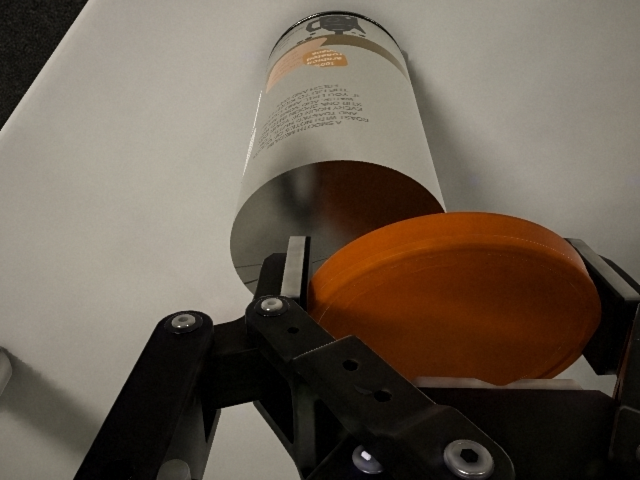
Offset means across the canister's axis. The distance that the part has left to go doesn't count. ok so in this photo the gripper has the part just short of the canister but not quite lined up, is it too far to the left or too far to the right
too far to the right
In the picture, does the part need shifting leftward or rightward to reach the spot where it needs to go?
It needs shifting leftward.
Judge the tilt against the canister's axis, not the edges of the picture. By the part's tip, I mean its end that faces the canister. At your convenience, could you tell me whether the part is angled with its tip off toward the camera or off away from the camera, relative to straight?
Toward
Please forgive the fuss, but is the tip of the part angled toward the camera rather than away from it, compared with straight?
Yes
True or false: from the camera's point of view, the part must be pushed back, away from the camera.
True
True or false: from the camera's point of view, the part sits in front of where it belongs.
True
